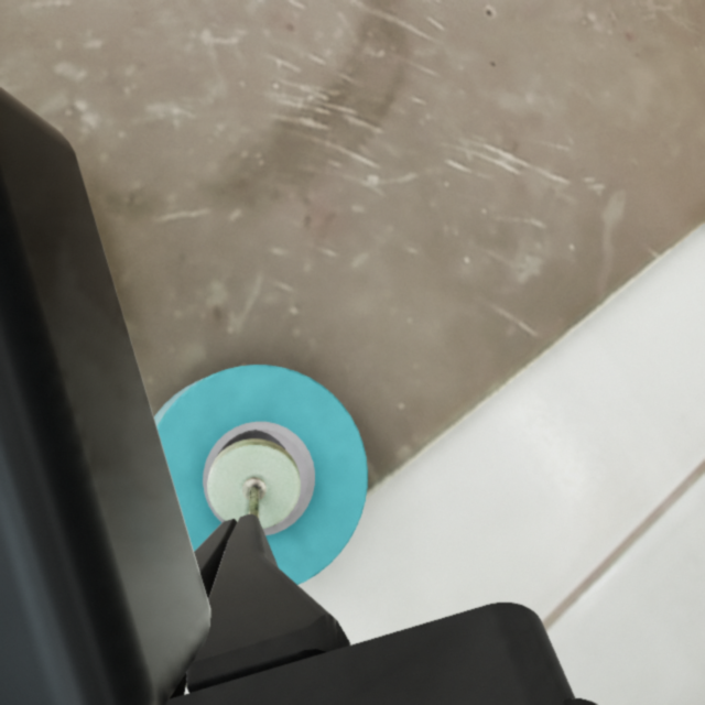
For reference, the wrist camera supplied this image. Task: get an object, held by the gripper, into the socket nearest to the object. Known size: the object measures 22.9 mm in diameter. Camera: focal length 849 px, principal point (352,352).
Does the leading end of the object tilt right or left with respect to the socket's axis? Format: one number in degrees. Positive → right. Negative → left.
10
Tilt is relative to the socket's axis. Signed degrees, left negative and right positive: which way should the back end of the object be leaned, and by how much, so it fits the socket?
+10°
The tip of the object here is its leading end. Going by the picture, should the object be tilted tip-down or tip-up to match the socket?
tip-down
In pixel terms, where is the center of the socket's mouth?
(260,478)
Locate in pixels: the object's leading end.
(254,480)
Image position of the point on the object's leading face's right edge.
(299,482)
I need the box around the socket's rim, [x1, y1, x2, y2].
[211, 429, 307, 528]
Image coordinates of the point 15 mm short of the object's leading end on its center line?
(254,505)
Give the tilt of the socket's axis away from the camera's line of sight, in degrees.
12°
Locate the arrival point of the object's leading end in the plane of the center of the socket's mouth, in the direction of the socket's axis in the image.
(251,479)
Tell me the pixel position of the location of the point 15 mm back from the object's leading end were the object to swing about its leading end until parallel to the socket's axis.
(266,484)
